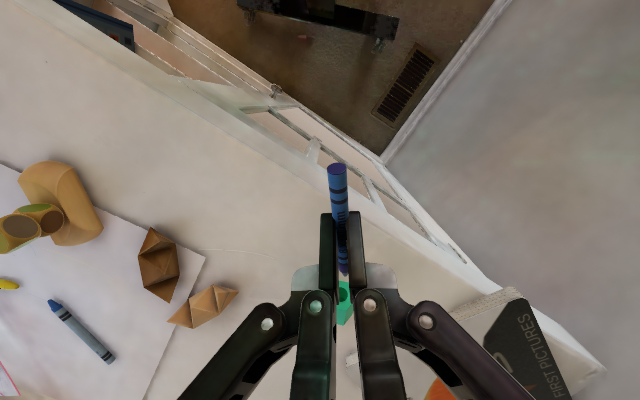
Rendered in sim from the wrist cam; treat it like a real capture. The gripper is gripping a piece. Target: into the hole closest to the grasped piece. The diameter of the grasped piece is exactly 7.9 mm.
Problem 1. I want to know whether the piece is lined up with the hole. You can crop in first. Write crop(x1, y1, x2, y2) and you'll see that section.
crop(300, 220, 400, 320)
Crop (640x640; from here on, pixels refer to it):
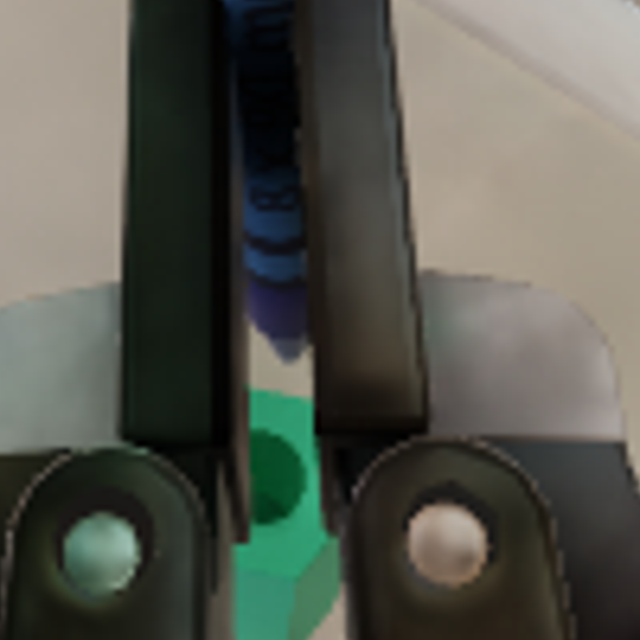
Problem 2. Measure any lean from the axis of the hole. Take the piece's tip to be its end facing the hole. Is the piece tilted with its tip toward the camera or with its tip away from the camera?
It's tilted 5.3° with its tip toward the camera.
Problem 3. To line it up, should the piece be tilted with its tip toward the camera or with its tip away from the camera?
Tilt it 5.3° with its tip away from the camera.
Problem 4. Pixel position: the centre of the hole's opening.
(259, 476)
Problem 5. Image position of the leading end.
(290, 352)
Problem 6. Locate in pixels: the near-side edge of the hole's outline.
(253, 524)
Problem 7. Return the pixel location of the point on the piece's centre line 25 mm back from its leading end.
(278, 212)
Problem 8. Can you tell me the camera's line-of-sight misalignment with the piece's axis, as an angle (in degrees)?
28.3
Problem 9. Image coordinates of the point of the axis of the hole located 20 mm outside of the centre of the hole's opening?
(266, 413)
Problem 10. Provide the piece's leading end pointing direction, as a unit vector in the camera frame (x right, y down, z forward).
[0.11, 0.70, 0.71]
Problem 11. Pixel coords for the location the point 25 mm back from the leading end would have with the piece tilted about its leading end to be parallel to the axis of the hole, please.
(305, 239)
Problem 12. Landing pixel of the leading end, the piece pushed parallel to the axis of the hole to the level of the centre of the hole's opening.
(274, 475)
